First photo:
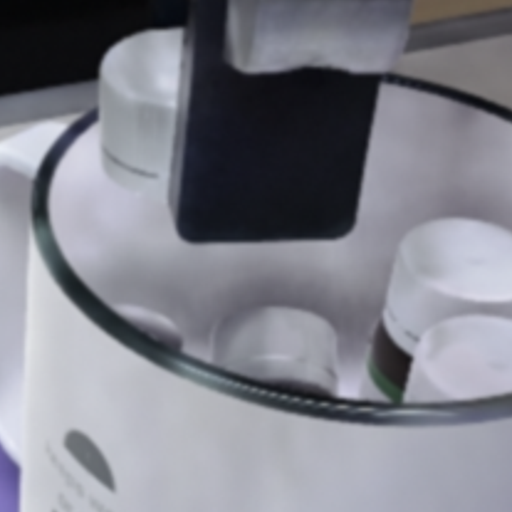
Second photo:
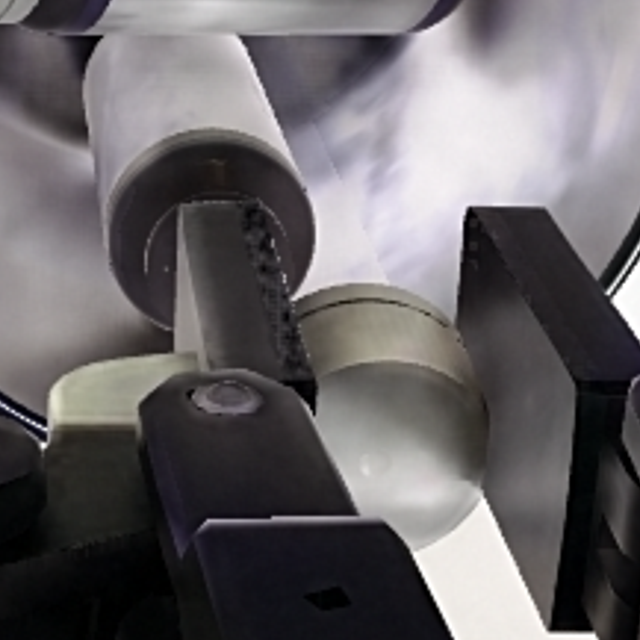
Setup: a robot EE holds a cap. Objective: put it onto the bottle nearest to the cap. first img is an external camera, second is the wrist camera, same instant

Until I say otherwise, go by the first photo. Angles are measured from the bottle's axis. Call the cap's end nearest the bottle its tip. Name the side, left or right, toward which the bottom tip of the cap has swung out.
right
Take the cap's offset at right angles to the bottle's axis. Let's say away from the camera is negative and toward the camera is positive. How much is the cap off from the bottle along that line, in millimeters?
+6.9 mm
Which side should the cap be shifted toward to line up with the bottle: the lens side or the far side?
the far side
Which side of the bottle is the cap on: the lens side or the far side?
the lens side
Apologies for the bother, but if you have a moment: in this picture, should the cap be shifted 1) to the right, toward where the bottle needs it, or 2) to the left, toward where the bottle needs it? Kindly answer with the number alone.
2
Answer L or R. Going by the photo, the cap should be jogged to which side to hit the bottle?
L
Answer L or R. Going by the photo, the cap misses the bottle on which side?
R
